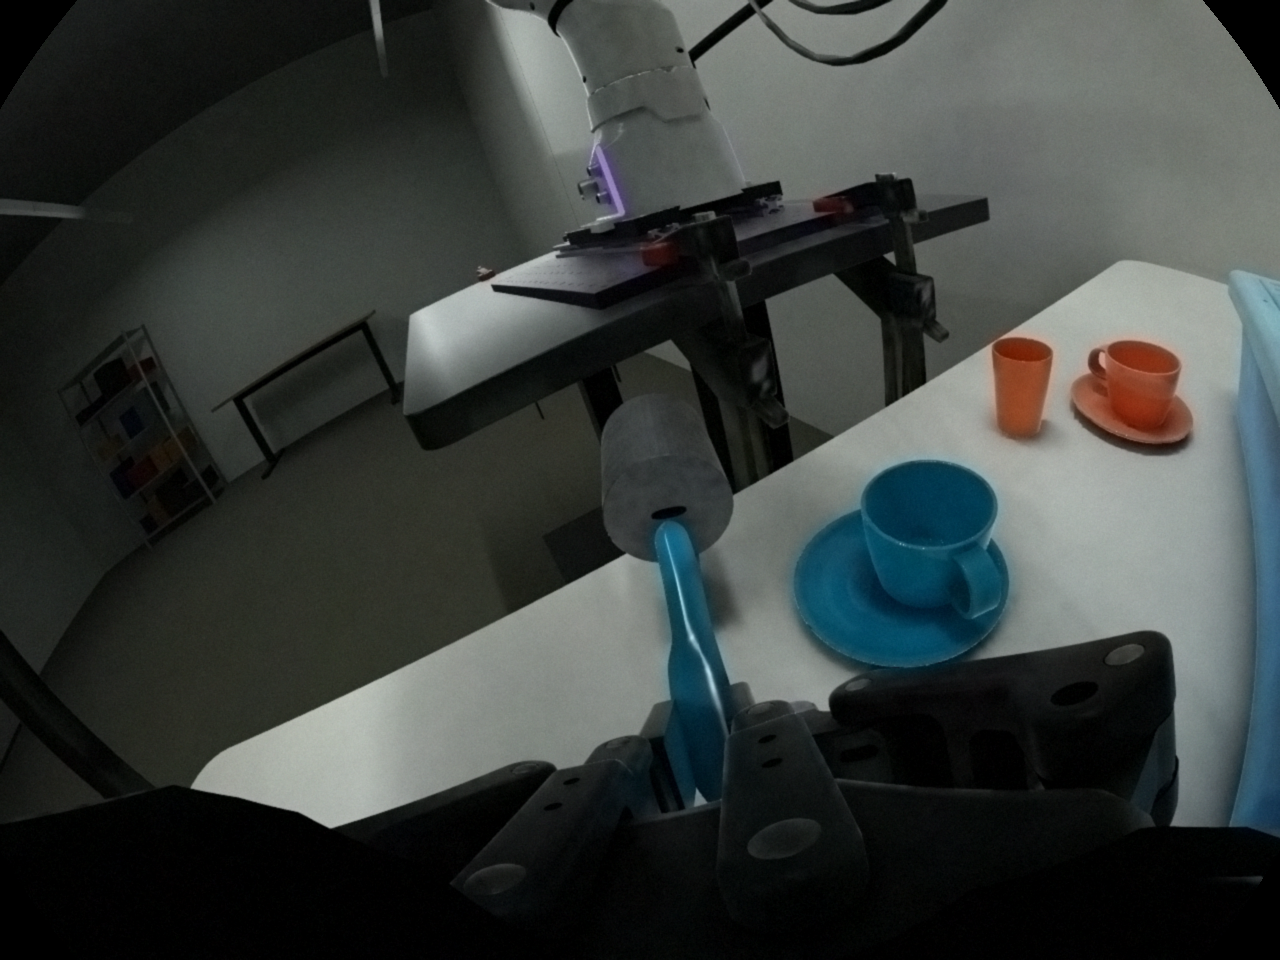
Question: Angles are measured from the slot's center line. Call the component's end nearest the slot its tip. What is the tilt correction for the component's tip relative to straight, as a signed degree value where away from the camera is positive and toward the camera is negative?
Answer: +12°

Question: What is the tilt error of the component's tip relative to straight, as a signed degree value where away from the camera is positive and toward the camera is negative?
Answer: -12°

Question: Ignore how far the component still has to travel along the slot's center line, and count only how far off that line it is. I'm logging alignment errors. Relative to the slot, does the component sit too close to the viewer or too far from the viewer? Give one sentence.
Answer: It sits too close to the viewer.

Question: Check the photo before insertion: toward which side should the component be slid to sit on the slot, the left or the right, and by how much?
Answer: The right, 1.2 mm

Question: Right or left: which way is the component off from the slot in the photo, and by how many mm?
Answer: Left, 1.2 mm
